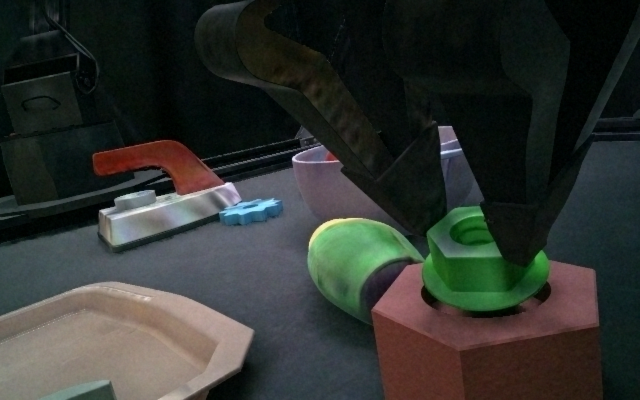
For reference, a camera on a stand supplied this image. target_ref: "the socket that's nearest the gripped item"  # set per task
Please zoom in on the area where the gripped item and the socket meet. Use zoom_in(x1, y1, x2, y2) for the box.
zoom_in(380, 160, 620, 400)
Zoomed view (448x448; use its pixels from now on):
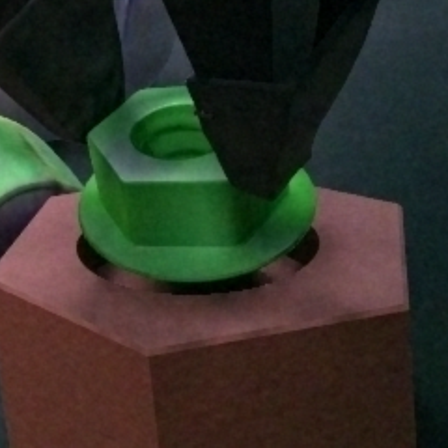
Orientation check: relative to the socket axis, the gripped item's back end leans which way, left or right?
left
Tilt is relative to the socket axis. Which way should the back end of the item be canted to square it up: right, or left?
It should be canted right.
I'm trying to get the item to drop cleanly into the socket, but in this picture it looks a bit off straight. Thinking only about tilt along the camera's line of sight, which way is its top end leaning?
Toward the camera
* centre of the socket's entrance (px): [192, 240]
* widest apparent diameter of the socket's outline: 243 px
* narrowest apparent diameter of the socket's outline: 98 px
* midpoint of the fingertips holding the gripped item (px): [176, 141]
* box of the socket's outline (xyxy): [76, 196, 319, 294]
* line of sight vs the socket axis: 66°
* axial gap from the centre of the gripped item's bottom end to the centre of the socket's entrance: 5.8 mm
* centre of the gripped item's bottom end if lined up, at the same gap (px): [188, 203]
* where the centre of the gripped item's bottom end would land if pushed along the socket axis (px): [195, 240]
